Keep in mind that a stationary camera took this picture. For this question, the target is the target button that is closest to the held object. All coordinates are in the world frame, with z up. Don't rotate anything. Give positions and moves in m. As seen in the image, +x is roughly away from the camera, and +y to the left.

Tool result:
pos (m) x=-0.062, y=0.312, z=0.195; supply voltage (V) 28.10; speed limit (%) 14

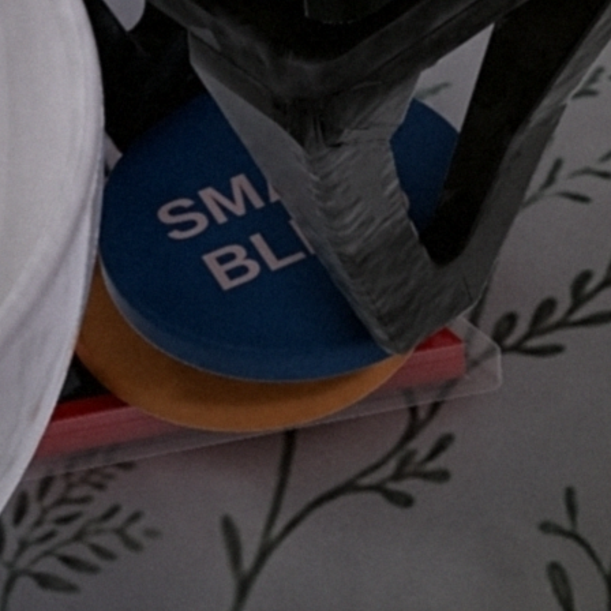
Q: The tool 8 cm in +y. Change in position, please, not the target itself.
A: x=0.000, y=0.080, z=0.000
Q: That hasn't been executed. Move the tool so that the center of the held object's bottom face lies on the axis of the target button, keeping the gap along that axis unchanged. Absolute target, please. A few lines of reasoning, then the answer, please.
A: Now at x=-0.062, y=0.312, z=0.195
Move by x=0.013, y=0.008, z=0.000
x: -0.062 + 0.013 = -0.049
y: 0.312 + 0.008 = 0.320
z: 0.195 + 0.000 = 0.195
Final answer: x=-0.049, y=0.320, z=0.195
